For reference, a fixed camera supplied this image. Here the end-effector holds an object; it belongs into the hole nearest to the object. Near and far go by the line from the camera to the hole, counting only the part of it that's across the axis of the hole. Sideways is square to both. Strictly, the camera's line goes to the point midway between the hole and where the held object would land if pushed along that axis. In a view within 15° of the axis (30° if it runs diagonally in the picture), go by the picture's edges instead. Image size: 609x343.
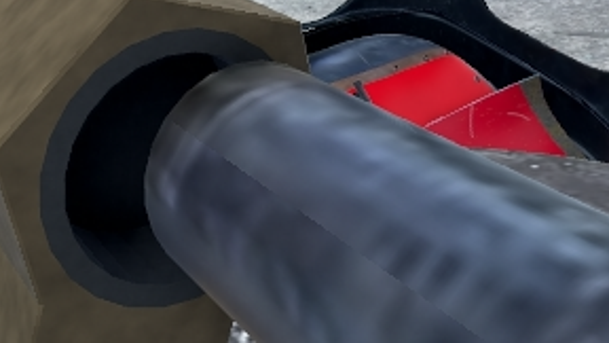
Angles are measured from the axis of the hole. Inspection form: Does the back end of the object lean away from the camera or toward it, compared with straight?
The back end leans 2° toward the camera.
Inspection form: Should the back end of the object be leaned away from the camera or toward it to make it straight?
The back end should be leaned 2° away from the camera.
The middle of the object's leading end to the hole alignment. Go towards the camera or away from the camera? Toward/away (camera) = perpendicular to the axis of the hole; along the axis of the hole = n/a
Towards
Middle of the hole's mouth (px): (180, 170)
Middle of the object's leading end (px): (248, 170)
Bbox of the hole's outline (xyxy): [64, 52, 284, 284]
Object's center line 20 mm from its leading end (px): (325, 223)
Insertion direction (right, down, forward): [-0.52, -0.18, 0.83]
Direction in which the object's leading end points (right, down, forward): [-0.51, -0.14, 0.85]
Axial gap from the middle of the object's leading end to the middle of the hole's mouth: 1.2 mm
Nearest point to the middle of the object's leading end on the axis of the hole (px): (184, 173)
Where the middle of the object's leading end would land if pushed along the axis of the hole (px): (244, 167)
